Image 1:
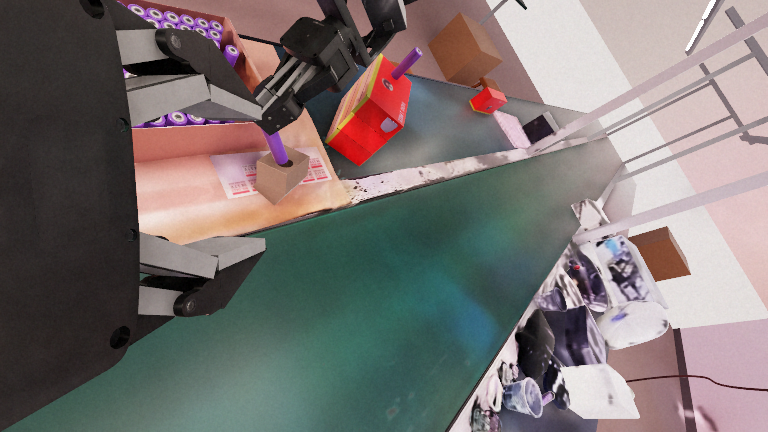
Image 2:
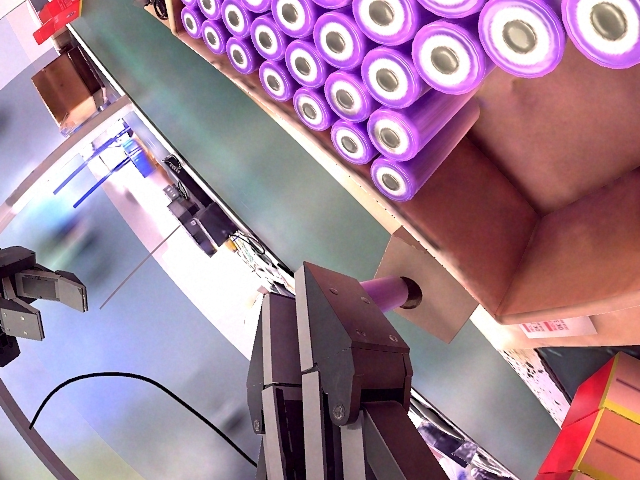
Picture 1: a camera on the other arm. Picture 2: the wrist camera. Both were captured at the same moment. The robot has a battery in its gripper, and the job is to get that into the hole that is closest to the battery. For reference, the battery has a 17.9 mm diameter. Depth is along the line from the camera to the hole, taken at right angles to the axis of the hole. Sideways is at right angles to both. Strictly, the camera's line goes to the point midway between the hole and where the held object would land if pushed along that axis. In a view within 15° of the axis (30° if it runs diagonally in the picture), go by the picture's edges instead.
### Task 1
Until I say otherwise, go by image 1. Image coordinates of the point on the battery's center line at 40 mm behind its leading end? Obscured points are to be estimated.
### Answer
[271, 135]
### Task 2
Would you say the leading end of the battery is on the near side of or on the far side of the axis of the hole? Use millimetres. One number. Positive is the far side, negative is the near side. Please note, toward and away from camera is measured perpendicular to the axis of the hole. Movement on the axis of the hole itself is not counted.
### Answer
-3.4
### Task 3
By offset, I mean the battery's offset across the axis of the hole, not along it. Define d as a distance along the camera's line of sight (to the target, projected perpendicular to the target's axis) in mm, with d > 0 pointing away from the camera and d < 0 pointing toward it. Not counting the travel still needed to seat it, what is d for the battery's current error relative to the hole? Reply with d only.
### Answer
-3.4
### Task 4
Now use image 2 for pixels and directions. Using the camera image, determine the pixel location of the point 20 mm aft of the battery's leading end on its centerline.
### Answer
[376, 297]
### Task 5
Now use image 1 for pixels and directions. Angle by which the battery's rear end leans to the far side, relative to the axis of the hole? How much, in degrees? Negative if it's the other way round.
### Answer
-4
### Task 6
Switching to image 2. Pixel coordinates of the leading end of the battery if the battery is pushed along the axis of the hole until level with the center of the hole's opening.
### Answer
[398, 286]
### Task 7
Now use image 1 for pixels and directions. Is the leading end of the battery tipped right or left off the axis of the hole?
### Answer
Right
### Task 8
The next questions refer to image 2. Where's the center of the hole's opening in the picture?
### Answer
[404, 293]
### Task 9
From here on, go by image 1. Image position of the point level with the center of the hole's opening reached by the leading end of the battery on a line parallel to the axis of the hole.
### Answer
[281, 163]
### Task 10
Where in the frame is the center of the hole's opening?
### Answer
[285, 162]
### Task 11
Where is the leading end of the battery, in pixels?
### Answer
[281, 160]
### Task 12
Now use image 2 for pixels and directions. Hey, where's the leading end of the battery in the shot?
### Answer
[394, 291]
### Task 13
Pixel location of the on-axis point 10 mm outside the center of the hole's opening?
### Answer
[397, 302]
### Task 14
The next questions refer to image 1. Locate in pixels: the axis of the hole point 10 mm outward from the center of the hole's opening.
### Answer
[285, 156]
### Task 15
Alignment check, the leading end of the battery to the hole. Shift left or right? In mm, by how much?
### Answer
Right, 4.2 mm
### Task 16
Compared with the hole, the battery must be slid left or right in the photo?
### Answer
Right
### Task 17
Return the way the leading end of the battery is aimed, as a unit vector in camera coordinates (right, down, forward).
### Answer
[0.07, 0.65, 0.76]
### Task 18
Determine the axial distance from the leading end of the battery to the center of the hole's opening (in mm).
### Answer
5.4 mm
